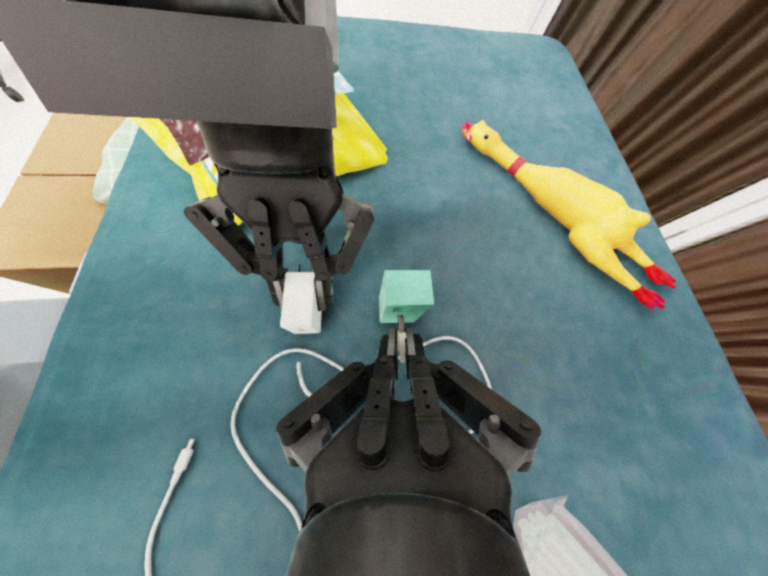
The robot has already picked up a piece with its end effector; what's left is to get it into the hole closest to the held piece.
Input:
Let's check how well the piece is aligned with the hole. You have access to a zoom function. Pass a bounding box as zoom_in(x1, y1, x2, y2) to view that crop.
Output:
zoom_in(360, 300, 460, 400)
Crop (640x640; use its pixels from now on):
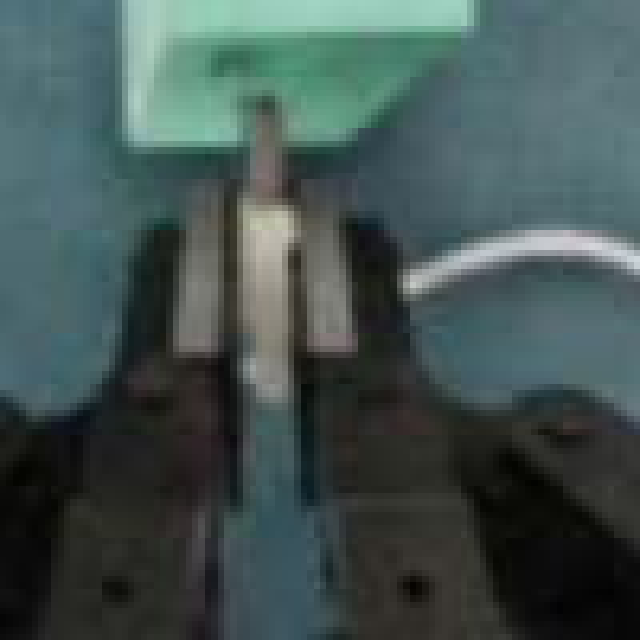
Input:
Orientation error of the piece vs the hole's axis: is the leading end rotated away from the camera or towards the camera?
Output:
towards
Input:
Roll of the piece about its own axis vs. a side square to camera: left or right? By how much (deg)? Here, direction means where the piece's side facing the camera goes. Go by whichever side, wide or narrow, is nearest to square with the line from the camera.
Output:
5° right
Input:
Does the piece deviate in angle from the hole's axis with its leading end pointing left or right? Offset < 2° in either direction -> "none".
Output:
none
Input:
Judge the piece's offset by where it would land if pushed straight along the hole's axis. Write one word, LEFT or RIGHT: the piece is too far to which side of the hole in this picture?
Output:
RIGHT
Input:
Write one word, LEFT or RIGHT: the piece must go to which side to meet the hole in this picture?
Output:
LEFT
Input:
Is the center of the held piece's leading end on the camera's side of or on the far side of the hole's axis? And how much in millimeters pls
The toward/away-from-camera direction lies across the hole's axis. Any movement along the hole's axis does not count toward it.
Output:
Hard to tell from this view: probably between 6.0 mm to the camera's side and 9.0 mm to the far side. A closer look or another angle would help.
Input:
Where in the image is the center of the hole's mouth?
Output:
[244, 60]
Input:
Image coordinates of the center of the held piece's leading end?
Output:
[260, 103]
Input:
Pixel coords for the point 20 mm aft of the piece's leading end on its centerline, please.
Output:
[266, 262]
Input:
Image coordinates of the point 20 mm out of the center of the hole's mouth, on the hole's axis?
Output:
[253, 218]
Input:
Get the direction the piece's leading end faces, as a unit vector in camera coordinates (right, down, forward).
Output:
[-0.04, -1.00, -0.03]
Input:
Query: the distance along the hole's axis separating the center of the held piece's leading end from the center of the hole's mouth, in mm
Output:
6.2
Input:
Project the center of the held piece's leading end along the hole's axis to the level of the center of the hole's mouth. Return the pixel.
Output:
[257, 55]
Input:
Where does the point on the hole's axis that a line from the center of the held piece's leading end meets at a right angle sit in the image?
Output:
[246, 108]
